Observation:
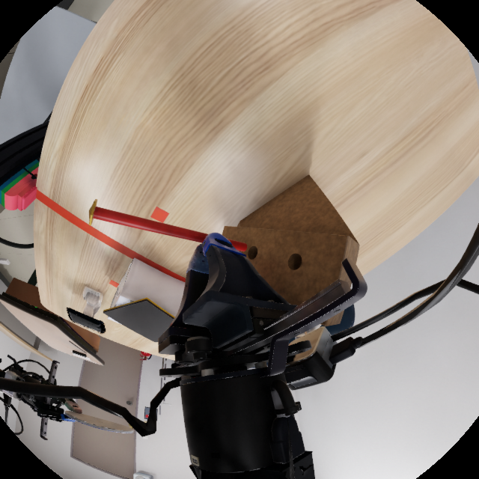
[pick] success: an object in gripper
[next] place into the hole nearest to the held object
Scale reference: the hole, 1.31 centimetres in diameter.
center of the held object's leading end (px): [246, 247]
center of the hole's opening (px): [252, 252]
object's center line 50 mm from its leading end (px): [198, 236]
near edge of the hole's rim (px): [257, 254]
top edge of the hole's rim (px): [254, 246]
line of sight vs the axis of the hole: 48 deg
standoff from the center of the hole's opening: 8 mm
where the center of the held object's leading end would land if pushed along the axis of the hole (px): [251, 249]
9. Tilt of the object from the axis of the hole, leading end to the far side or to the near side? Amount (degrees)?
far side, 1 deg
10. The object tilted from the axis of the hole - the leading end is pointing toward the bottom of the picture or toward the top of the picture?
up
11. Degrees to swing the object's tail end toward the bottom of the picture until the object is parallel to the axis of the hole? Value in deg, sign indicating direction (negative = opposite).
-4
